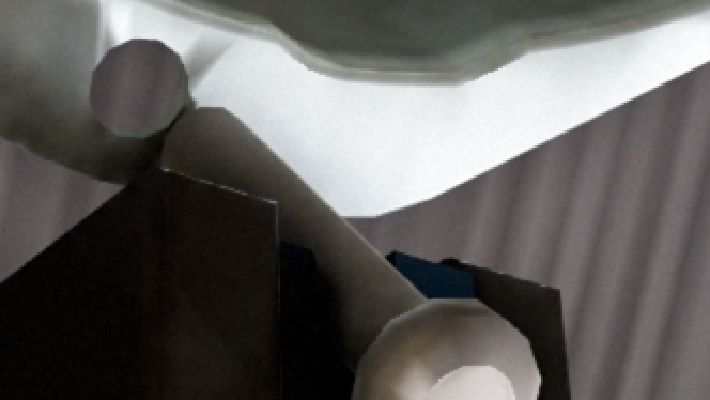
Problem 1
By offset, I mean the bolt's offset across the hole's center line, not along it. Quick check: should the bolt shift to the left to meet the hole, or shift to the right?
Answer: It should shift to the left.
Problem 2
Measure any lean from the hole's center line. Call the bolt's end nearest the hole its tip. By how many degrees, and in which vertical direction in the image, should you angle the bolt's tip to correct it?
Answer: 7° down
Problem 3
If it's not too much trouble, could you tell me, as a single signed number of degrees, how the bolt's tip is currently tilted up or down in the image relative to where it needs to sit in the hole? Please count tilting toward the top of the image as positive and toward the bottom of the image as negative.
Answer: +7°
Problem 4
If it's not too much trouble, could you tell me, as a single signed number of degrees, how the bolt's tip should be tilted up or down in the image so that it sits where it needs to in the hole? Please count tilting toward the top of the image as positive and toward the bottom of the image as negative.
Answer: -7°
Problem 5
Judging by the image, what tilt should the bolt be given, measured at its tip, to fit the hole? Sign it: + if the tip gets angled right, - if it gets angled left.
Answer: 2°
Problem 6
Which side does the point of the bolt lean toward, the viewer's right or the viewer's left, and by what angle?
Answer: The viewer's left, 2°
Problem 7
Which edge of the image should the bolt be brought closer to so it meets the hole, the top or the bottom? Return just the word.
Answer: top
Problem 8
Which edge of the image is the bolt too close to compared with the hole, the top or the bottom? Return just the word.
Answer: bottom
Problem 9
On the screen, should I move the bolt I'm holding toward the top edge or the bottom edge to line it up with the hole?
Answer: top
